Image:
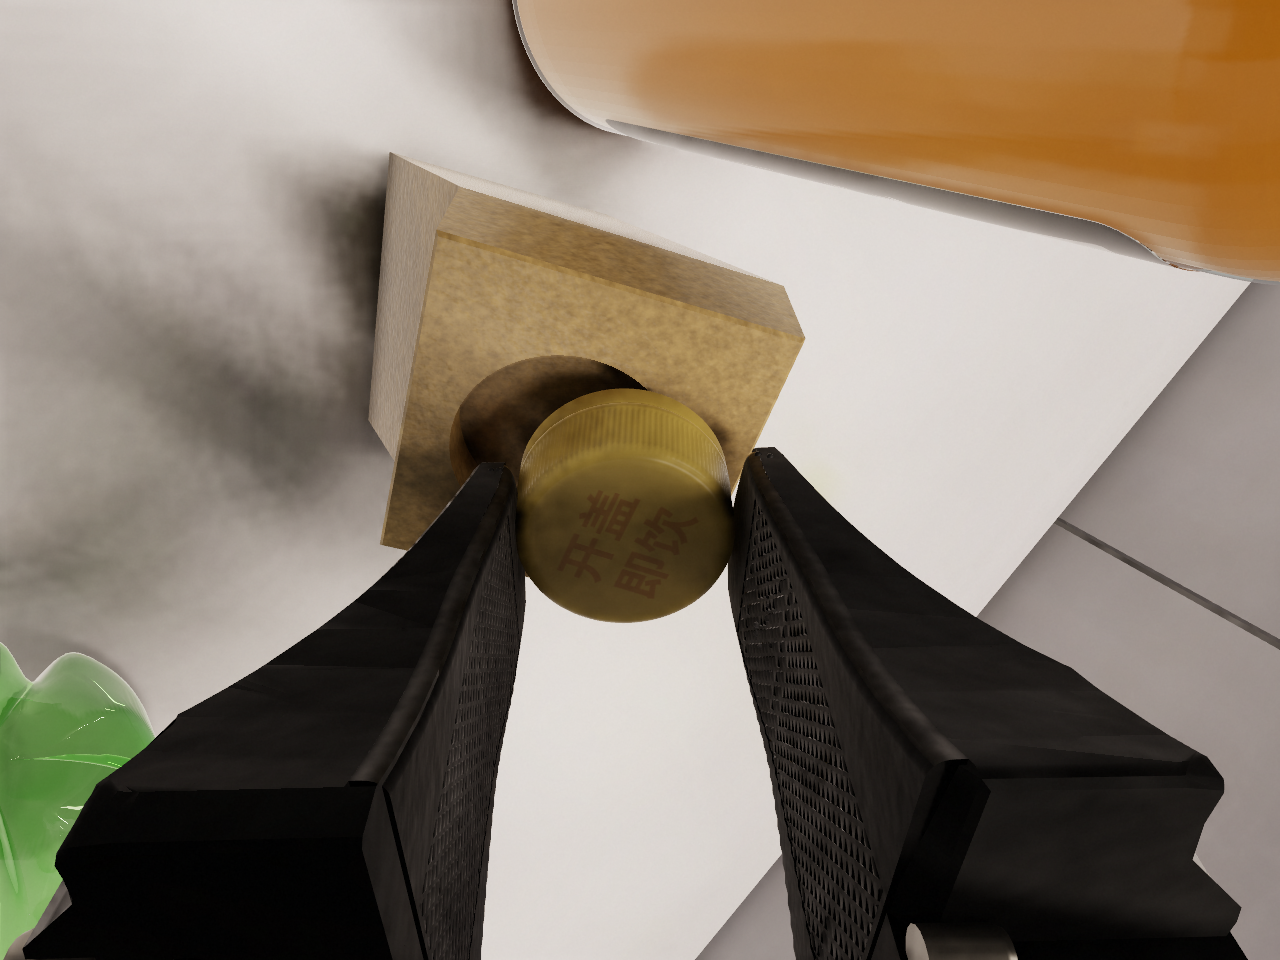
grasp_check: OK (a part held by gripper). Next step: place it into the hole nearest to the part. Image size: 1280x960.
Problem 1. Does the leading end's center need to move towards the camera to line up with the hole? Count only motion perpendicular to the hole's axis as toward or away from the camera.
yes
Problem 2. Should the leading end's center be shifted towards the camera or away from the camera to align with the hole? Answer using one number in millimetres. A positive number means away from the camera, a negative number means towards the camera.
-1.0
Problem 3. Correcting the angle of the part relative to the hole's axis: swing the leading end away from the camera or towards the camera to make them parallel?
towards
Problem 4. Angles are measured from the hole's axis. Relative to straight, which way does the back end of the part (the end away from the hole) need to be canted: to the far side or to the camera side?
Far side
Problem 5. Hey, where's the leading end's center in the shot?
(623, 479)
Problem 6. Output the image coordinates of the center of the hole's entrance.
(563, 457)
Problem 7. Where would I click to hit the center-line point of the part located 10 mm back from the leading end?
(624, 517)
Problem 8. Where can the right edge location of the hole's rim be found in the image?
(675, 462)
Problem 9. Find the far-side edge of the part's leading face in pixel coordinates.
(617, 559)
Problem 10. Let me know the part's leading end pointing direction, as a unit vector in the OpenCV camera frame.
[-0.03, -0.55, 0.84]
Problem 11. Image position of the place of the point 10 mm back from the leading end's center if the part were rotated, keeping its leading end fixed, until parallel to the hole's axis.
(623, 519)
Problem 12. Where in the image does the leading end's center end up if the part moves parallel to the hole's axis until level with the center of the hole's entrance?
(623, 465)
